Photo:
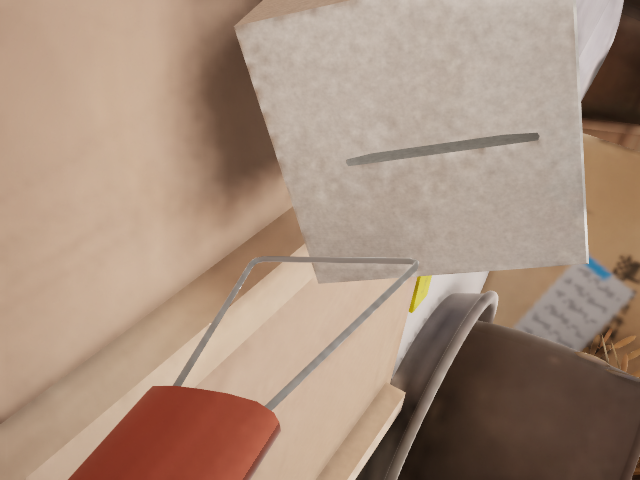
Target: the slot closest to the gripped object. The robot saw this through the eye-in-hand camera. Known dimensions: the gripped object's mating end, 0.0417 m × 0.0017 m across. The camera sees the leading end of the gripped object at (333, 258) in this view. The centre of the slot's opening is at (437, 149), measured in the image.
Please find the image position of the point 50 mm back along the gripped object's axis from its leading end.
(208, 421)
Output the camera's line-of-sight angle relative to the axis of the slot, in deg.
27°
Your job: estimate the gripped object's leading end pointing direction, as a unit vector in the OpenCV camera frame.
[0.42, -0.51, 0.75]
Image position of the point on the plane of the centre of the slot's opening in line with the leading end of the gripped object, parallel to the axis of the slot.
(348, 214)
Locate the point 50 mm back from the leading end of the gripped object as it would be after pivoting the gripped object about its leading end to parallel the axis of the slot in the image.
(269, 443)
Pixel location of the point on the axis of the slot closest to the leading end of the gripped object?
(431, 190)
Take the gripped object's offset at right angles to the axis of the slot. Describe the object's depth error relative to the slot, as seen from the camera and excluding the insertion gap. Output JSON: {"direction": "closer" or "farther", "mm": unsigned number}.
{"direction": "farther", "mm": 23}
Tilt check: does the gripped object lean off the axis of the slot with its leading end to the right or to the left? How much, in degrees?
right, 12°
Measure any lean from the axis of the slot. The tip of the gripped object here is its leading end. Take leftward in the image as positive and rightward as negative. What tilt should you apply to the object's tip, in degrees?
12°
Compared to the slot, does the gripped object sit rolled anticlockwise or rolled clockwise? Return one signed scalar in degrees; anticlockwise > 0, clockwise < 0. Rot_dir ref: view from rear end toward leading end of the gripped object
+1
